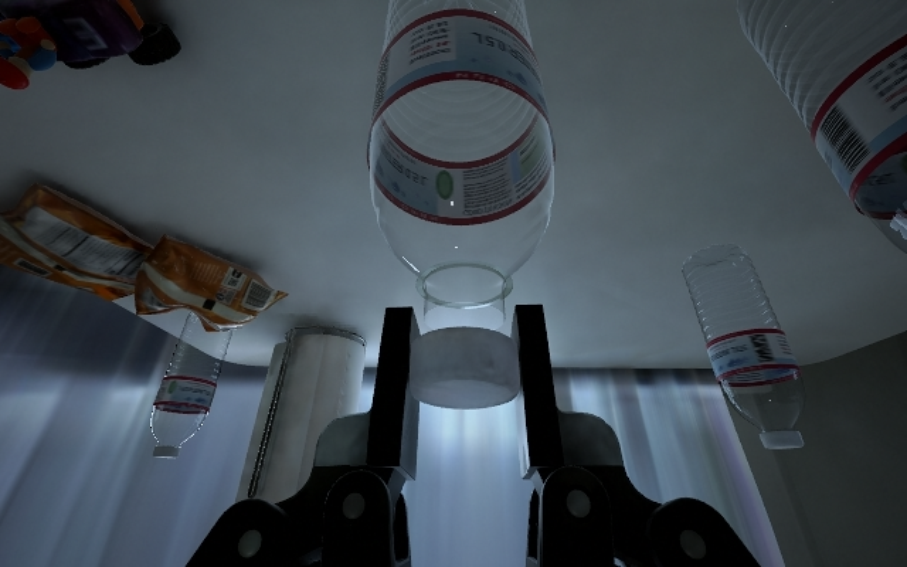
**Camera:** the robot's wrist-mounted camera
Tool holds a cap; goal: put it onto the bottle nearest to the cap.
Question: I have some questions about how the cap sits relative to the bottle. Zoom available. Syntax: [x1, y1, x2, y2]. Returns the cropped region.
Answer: [390, 270, 540, 420]
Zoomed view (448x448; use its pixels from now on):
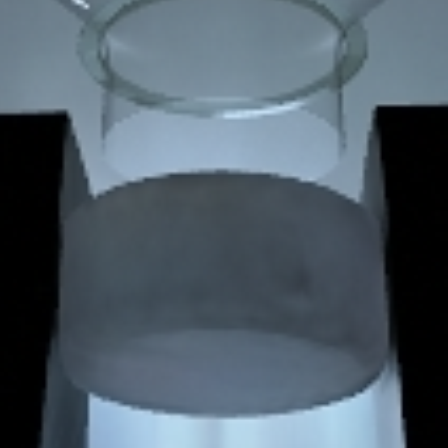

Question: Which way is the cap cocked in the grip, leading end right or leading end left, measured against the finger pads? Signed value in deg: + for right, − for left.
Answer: 1

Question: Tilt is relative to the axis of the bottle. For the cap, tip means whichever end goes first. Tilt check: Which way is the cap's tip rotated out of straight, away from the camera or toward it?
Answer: The tip is rotated 4° away from the camera.

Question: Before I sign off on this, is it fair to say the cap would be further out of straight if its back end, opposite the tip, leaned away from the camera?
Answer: No

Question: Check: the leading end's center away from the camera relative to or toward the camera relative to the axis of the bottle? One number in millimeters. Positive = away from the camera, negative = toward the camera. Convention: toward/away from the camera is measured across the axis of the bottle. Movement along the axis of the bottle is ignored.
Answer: -2.0

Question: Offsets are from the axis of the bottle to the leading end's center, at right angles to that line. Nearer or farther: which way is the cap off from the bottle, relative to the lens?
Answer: Nearer

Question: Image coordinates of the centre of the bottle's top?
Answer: (222, 152)

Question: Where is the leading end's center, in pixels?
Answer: (221, 242)

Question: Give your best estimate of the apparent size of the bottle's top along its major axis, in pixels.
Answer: 243 px

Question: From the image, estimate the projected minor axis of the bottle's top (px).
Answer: 98 px

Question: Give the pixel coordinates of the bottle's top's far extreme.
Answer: (222, 197)

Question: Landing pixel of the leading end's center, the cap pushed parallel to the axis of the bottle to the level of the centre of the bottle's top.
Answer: (220, 143)

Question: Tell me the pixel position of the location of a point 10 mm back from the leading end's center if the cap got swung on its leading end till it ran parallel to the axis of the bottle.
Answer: (221, 358)
